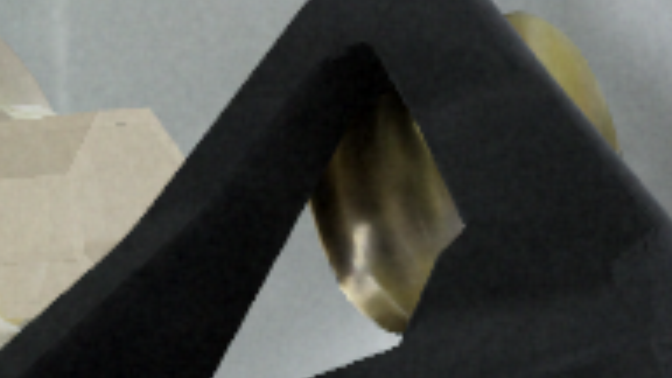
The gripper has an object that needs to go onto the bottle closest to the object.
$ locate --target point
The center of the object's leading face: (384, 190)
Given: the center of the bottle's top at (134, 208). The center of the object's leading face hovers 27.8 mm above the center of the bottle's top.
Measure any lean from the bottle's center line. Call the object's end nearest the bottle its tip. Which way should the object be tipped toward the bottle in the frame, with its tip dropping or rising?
rising

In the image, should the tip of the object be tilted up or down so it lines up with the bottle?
up

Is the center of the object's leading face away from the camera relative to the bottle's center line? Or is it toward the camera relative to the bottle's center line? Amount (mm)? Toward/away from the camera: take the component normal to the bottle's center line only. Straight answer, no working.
away, 1 mm
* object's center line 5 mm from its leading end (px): (432, 179)
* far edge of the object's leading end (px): (453, 185)
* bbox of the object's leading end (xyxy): [301, 50, 458, 335]
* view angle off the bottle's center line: 53°
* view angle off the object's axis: 60°
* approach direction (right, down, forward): [-0.83, 0.09, 0.56]
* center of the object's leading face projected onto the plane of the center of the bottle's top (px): (137, 209)
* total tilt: 7°
